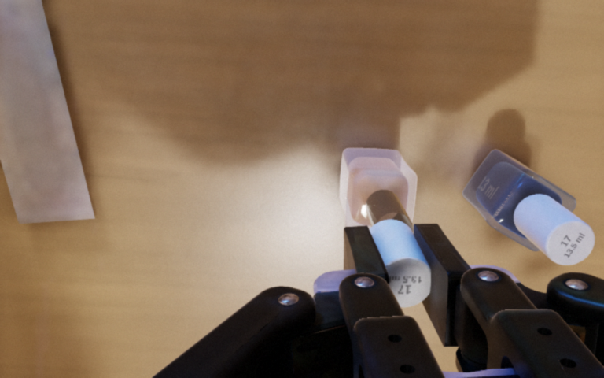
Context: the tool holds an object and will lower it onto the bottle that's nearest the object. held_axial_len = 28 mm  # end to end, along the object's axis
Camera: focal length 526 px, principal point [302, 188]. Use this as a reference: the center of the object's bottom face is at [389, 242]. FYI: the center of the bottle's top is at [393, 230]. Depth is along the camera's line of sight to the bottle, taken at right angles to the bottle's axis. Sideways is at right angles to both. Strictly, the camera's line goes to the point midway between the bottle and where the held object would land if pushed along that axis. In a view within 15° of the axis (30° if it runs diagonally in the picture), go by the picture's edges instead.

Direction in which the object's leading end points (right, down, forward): [-0.01, -0.32, 0.95]
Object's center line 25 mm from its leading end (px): [403, 278]
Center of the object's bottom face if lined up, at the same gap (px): [394, 232]
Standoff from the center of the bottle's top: 1.3 mm
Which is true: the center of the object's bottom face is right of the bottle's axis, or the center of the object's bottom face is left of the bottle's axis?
Left
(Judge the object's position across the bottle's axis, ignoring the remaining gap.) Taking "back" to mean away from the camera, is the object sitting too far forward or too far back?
too far back
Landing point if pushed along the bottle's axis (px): [388, 241]
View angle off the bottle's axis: 24.1°
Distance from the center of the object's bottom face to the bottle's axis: 4.2 mm
